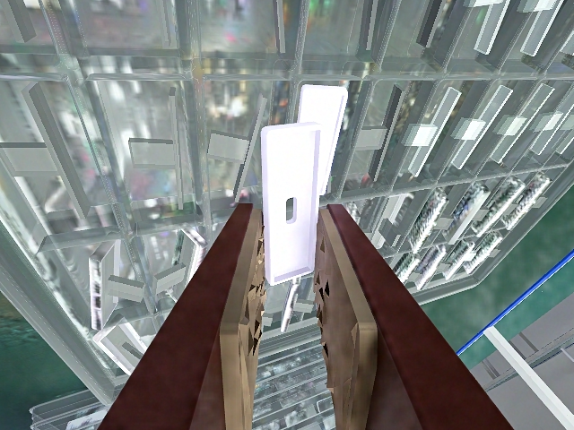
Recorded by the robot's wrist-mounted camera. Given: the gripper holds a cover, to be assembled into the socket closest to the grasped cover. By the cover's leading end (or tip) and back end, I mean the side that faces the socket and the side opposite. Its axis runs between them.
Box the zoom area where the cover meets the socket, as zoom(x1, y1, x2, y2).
zoom(80, 0, 430, 350)
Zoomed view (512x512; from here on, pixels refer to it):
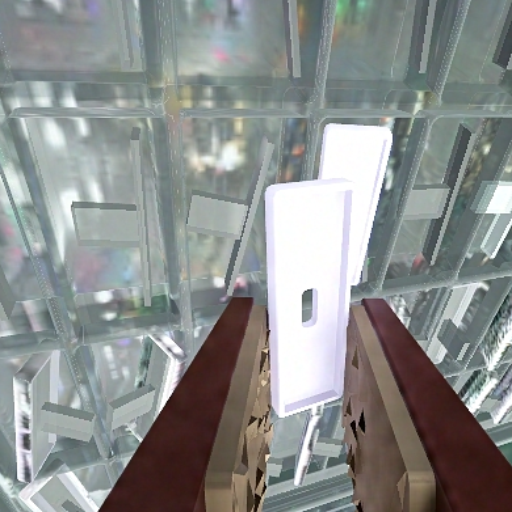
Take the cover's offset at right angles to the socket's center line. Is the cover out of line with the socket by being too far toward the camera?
Yes
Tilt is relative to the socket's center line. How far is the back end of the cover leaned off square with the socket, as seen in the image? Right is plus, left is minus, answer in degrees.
10°
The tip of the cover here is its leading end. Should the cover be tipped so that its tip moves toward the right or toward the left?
Its tip should move toward the right.
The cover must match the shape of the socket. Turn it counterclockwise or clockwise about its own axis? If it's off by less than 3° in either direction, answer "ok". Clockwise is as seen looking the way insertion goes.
ok
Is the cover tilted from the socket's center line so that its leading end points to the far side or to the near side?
far side
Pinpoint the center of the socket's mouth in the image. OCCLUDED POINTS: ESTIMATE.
[244, 231]
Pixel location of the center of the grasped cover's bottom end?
[304, 303]
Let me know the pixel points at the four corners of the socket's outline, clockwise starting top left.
[178, 117], [311, 117], [286, 306], [191, 321]
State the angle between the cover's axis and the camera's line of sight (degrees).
39°
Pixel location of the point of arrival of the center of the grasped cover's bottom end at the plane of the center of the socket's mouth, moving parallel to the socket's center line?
[257, 219]
